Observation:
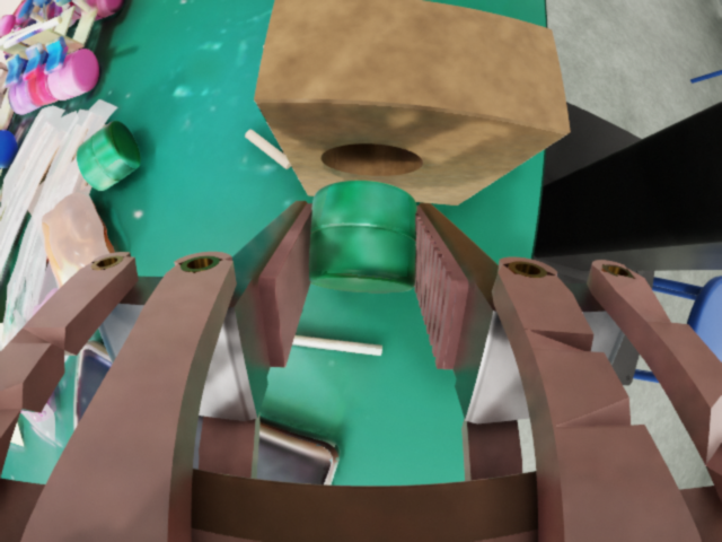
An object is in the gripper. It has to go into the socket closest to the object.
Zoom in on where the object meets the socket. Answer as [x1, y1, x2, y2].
[220, 10, 480, 270]
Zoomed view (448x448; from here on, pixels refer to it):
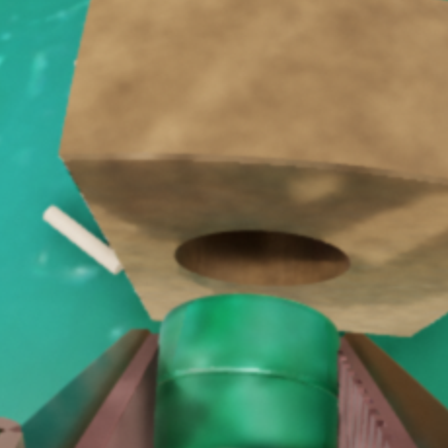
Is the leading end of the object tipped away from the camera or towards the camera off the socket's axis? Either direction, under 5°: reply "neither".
Away
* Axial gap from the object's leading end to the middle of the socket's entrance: 14 mm
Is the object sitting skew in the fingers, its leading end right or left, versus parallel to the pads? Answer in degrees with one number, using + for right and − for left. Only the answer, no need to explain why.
+3
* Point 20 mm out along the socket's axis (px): (257, 364)
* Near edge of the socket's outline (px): (264, 229)
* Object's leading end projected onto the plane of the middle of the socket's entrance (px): (254, 251)
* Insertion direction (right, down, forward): [0.05, -1.00, 0.01]
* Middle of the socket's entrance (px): (262, 261)
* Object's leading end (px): (250, 328)
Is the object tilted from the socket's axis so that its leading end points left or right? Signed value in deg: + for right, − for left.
+1
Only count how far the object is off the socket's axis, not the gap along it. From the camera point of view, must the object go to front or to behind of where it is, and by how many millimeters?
To behind, 6 mm
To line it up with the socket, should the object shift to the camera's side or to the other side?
the other side
